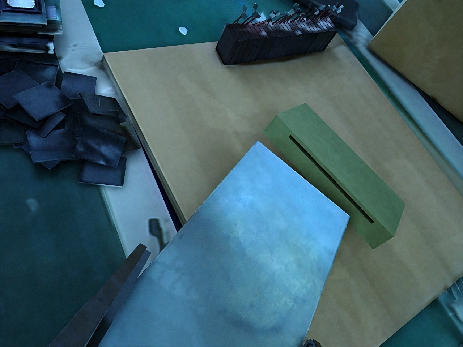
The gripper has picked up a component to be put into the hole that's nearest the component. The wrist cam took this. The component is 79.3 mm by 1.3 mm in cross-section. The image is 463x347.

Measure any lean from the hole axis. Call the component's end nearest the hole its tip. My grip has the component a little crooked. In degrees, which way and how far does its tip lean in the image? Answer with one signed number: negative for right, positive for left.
3°
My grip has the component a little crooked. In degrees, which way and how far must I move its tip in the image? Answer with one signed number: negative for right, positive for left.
-3°
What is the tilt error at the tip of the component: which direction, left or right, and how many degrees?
Left, 3°
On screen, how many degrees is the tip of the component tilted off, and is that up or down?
15°, up
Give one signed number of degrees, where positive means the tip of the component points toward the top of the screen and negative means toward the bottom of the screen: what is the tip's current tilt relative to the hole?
15
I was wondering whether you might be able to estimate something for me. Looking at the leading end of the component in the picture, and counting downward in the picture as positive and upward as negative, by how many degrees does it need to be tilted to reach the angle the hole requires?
+15°
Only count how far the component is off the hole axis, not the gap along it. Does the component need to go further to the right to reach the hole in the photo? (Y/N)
Y
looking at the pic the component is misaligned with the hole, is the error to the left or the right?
to the left
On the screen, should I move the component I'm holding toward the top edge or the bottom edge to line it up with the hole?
bottom
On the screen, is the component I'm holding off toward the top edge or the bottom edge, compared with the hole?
top
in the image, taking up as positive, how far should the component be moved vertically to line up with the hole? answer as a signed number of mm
-2.1 mm
